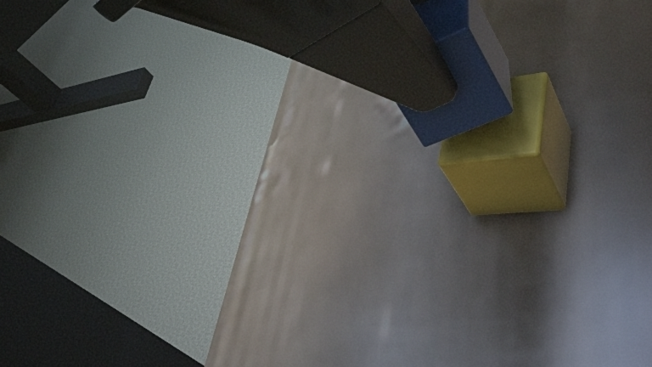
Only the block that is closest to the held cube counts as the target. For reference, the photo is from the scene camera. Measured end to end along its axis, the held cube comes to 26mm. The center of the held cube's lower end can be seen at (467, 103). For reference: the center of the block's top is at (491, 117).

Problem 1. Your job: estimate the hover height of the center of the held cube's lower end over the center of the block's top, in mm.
7.7 mm

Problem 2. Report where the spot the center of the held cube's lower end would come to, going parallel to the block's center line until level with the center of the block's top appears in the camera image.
(477, 121)

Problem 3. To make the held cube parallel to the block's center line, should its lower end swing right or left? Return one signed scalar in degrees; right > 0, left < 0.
-1

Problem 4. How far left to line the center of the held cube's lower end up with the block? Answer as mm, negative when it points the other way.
-3.8

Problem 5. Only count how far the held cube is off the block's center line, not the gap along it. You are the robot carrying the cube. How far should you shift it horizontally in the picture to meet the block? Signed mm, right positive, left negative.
+3.8 mm

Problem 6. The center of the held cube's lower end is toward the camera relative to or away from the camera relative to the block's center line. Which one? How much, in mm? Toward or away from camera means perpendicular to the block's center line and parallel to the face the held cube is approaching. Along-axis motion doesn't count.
Away, 0.9 mm

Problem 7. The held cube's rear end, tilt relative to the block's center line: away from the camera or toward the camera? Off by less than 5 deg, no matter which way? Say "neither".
Away

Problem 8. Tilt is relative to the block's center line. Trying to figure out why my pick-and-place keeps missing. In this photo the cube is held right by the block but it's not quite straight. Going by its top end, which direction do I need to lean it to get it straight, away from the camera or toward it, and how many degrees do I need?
Toward the camera, 15°

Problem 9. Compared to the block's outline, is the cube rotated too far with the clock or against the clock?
against

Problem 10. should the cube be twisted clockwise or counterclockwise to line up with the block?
clockwise

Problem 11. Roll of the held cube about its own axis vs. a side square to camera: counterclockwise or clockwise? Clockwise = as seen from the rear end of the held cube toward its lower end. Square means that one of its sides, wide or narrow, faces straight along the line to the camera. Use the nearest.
Clockwise
